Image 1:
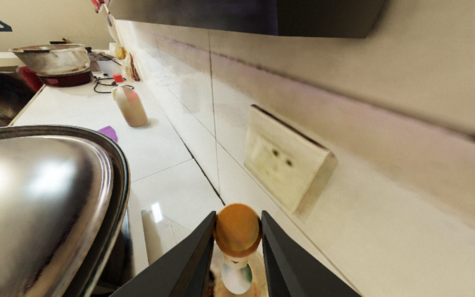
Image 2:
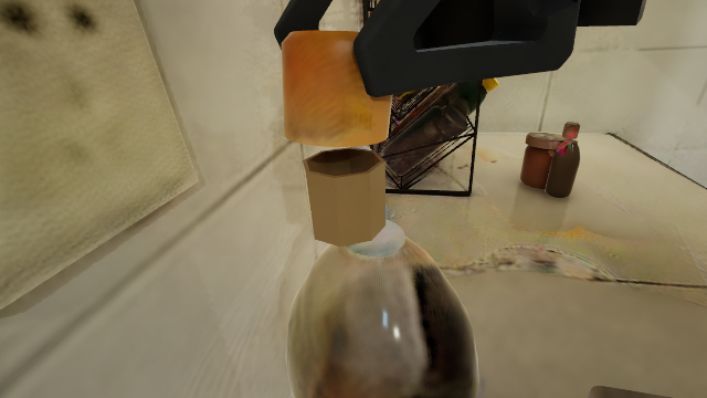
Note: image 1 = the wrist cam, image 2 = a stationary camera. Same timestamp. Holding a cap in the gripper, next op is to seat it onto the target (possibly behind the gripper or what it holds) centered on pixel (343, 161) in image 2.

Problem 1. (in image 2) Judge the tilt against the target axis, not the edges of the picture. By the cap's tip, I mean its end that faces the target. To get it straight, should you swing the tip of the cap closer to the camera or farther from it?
farther
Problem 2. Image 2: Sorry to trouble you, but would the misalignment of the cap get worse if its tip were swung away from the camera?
No
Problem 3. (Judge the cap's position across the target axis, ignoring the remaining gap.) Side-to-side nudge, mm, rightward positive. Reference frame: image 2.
1 mm
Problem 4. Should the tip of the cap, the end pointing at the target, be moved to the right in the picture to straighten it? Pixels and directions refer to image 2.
Yes
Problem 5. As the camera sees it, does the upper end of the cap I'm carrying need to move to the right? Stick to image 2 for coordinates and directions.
No
